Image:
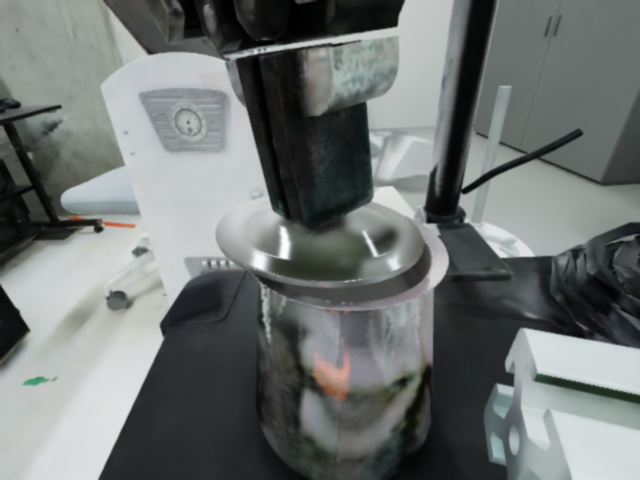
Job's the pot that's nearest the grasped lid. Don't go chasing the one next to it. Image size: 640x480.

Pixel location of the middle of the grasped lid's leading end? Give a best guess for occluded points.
(319, 230)

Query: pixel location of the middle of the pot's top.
(345, 242)

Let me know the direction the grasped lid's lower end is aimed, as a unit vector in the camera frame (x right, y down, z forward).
[-0.05, 0.89, 0.45]

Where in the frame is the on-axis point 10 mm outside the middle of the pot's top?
(345, 209)

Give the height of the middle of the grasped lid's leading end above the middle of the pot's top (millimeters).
3.6 mm

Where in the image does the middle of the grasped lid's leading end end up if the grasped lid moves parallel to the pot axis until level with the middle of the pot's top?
(320, 241)

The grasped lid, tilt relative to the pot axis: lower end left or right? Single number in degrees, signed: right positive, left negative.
-4

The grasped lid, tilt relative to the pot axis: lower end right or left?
Left

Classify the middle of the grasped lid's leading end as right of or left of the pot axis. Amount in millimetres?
Left, 7.0 mm

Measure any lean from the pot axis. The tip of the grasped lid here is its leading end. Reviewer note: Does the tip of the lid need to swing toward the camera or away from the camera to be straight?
The tip needs to swing 3° away from the camera.

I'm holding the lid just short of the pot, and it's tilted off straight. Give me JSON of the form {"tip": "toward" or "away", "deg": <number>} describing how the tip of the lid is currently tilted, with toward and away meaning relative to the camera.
{"tip": "toward", "deg": 3}
